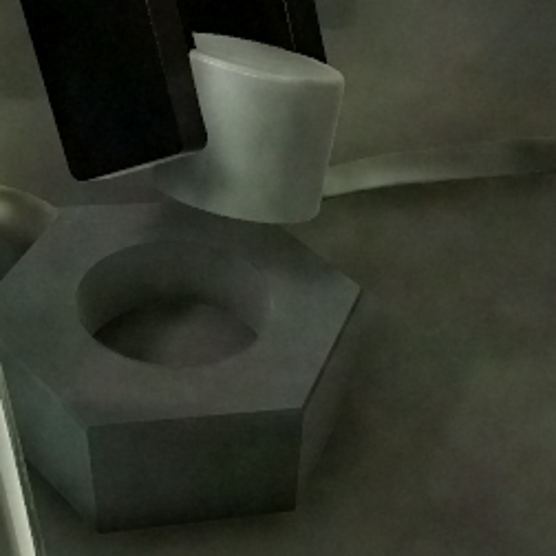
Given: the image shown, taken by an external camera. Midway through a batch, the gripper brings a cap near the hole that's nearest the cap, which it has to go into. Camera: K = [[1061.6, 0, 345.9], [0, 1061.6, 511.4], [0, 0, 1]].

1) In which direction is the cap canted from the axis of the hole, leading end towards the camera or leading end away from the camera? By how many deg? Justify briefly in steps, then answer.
If it were straight, the cap would be seen about 57° from end-on
It's seen about 75° from end-on
Its tail end leans 75 - 57 = 18° away from the camera, so its leading end points towards the camera
Answer: Towards, 18°
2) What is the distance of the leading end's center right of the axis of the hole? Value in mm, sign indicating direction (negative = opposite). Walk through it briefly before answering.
Leading end at (235, 193), hole at (175, 299)
Gap along the axis ≈ 6.4 mm
Pushed straight in, it lands at (234, 232)
Its miss has a component of 59.7 px right
Scale that way ≈ 7.35 px/mm
Offset = 59.7 / 7.35 = 8.1 mm
Answer: +8.1
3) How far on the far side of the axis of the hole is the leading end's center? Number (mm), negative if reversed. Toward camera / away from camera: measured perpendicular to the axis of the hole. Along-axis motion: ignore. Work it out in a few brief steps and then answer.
Leading end at (235, 193), hole at (175, 299)
Gap along the axis ≈ 6.4 mm
Pushed straight in, it lands at (234, 232)
Its miss has a component of 67.8 px away from the camera
Scale that way ≈ 4.5 px/mm
Offset = 67.8 / 4.5 = 15.1 mm
Answer: +15.1
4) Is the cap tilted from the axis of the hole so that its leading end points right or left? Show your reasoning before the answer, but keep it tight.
Leading end at (235, 193)
10 mm back along its center line: (248, 119)
If it were straight, that would be at (236, 126)
The difference has a component of 12.1 px right
At about 7.63 px/mm, that's 12.1 / 7.63 = 1.6 mm
Its tail end leans asin(1.6 / 10) = 9° that way, so its leading end points left
Answer: Left
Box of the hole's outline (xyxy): [75, 240, 271, 365]
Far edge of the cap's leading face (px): (229, 170)
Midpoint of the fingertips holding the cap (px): (216, 150)
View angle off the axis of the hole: 51°
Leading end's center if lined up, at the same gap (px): (173, 259)
